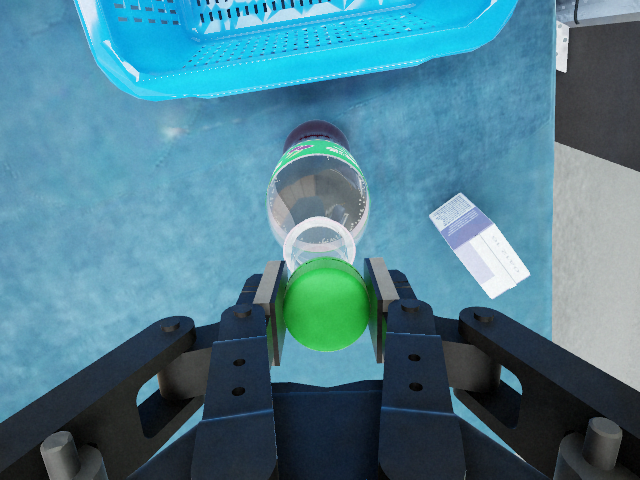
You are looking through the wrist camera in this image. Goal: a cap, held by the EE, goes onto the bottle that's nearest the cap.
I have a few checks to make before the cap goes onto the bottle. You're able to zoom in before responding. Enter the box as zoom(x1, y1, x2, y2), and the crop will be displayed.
zoom(280, 210, 420, 350)
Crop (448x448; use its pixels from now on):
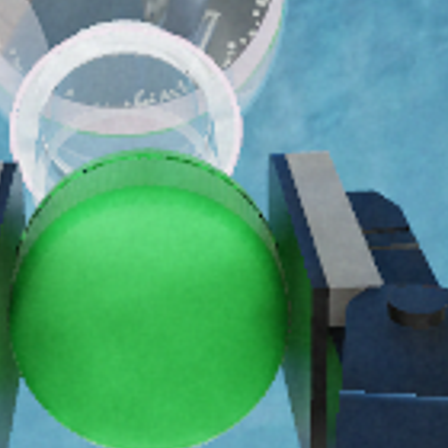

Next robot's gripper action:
Tilt the cap's tail end 13° away from the viewer, pivoting on its leading end. Shift the cap 2.1 mm to the left. Then guide it straight on.
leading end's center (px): (147, 275)
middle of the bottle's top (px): (127, 190)
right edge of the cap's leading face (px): (278, 271)
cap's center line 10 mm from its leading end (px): (148, 305)
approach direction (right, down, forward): [-0.01, -0.41, 0.91]
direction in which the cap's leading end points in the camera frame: [0.00, -0.19, 0.98]
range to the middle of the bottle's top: 17.4 cm
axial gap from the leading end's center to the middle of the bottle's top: 21.4 mm
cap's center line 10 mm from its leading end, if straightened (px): (149, 324)
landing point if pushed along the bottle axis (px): (142, 188)
